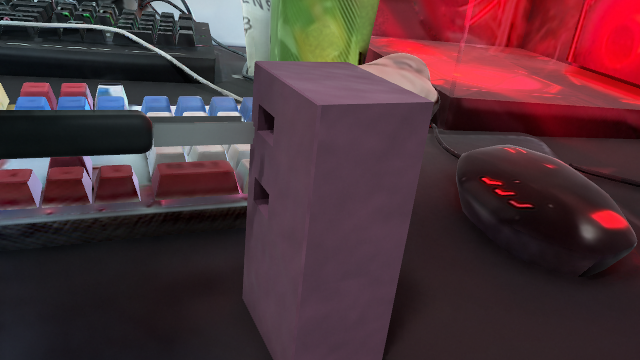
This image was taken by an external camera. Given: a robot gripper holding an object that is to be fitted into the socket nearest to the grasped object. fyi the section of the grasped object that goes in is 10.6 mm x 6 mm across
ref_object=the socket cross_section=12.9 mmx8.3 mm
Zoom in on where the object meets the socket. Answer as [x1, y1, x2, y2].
[120, 0, 310, 190]
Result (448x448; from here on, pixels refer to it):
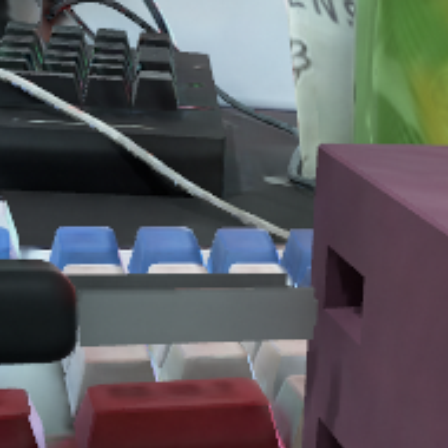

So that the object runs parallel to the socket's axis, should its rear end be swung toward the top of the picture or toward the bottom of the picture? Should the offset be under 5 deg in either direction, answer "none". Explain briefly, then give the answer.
Leading end at (303,305)
30 mm back along its center line: (37,309)
If it were straight, that would be at (37,317)
The difference has a component of 7.4 px toward the top of the picture
At about 9.29 px/mm, that's 7.4 / 9.29 = 0.8 mm
Its rear end leans asin(0.8 / 30) = 2° that way, so its leading end points toward the bottom of the picture
Final answer: none

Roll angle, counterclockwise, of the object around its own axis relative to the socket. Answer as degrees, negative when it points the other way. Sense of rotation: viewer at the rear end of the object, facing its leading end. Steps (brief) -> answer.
Across its leading end, its midline runs from (302,329) to (303,280)
Matched to the socket, that would run from (301,328) to (305,280)
So it's rolled about 8° counterclockwise
Final answer: 8

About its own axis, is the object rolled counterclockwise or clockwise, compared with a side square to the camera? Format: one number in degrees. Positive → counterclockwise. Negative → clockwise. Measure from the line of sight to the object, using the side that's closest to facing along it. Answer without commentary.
-11
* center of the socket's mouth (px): (343,293)
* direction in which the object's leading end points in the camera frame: [0.89, -0.06, 0.45]
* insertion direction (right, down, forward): [0.90, -0.09, 0.43]
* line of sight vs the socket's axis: 70 deg
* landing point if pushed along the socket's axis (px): (337,303)
